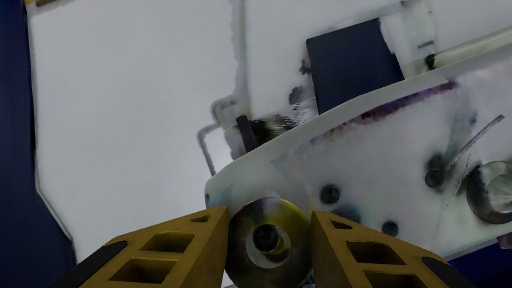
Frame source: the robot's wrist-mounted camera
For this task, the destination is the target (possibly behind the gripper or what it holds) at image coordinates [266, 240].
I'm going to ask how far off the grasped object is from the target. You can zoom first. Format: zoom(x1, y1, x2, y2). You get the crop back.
zoom(200, 158, 330, 288)
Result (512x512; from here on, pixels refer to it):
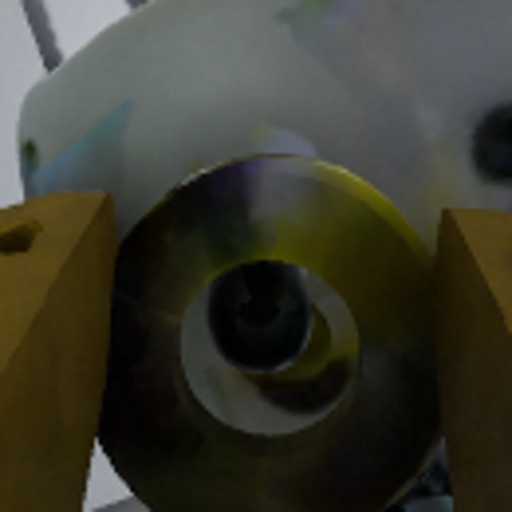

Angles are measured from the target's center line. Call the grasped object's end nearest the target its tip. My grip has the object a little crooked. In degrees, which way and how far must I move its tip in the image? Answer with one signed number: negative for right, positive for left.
4°

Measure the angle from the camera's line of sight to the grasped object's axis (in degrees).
18

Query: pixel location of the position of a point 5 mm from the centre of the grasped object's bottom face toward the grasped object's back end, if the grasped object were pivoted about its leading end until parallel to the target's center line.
(268, 360)

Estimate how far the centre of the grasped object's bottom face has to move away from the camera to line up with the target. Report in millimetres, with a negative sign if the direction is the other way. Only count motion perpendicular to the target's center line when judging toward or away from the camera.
0.2

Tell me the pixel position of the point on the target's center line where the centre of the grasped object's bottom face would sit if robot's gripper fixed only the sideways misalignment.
(263, 340)

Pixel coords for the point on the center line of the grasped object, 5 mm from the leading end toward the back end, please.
(263, 355)

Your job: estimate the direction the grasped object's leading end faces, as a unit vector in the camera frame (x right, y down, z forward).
[0.07, 0.07, 1.00]

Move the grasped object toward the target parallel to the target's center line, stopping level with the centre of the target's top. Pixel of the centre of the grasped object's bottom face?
(262, 321)

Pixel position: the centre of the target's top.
(261, 323)

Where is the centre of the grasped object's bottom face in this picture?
(265, 338)

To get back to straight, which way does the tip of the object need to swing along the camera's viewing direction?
Toward the camera

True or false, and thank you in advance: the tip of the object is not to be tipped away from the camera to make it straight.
True

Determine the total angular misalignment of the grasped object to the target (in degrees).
7
